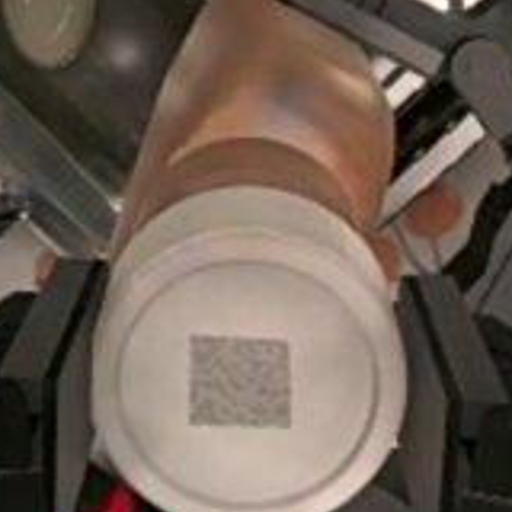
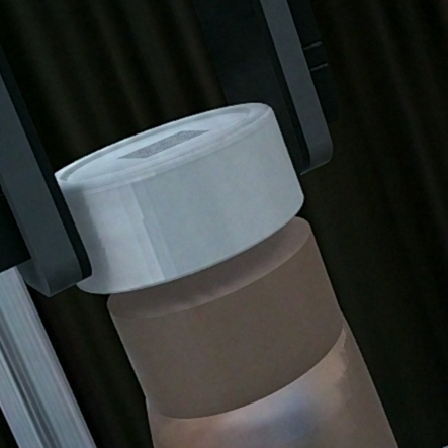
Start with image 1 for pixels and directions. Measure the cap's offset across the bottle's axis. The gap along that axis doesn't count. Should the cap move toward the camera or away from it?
toward
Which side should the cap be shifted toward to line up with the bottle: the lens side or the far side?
the lens side
